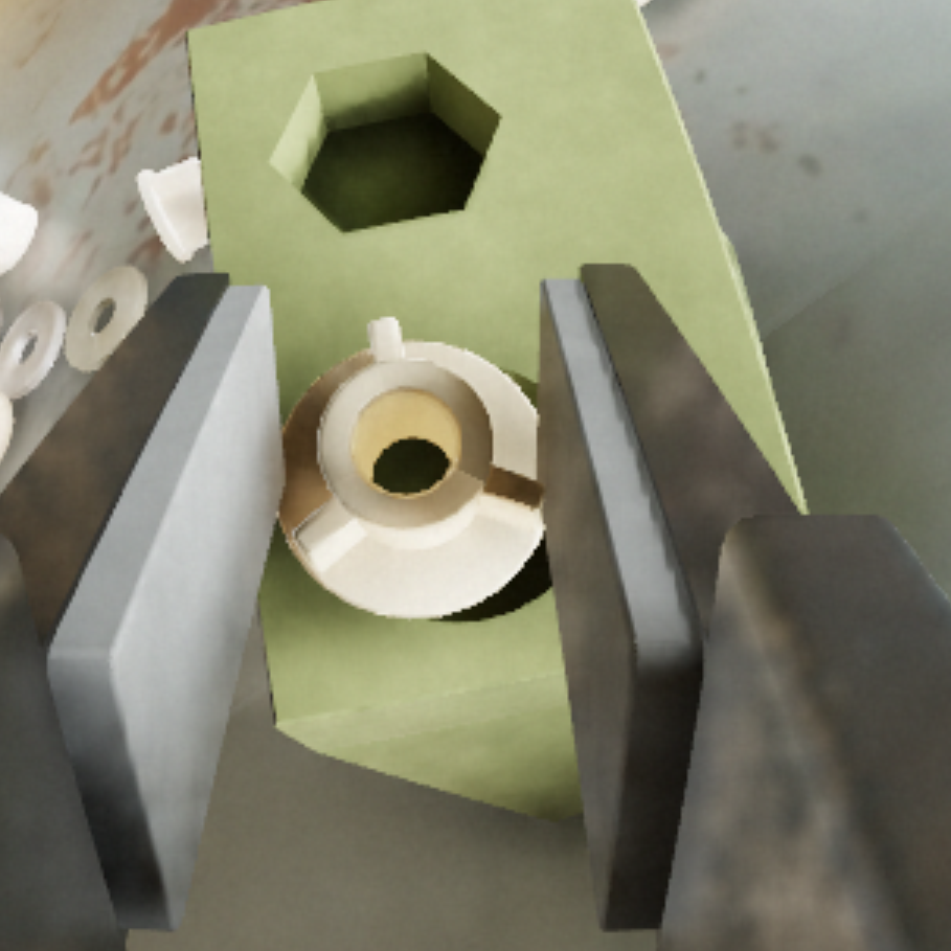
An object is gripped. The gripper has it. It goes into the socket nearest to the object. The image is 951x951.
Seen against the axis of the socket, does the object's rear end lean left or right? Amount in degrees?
right, 1°
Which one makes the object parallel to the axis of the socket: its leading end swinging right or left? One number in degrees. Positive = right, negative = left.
1
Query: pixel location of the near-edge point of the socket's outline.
(484, 620)
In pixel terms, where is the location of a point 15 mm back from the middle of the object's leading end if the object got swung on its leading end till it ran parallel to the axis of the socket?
(397, 415)
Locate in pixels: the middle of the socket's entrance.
(458, 487)
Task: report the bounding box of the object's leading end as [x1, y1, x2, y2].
[277, 347, 550, 618]
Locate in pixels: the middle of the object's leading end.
(413, 480)
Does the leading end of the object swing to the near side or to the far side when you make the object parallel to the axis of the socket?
near side
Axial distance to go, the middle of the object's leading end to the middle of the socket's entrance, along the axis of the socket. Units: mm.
5 mm
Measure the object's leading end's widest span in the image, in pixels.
275 px
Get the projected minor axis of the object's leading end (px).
269 px
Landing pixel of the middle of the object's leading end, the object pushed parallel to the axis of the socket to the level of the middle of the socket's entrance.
(417, 497)
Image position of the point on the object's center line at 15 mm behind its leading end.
(407, 450)
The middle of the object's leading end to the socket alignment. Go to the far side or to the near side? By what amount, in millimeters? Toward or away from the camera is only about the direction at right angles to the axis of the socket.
0 mm
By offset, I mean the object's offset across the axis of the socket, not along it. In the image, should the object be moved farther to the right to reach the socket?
Yes
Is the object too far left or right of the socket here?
left
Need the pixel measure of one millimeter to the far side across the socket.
10.5
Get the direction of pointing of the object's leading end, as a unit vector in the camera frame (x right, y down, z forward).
[0.04, 0.07, 1.00]
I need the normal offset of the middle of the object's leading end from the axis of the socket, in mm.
4 mm
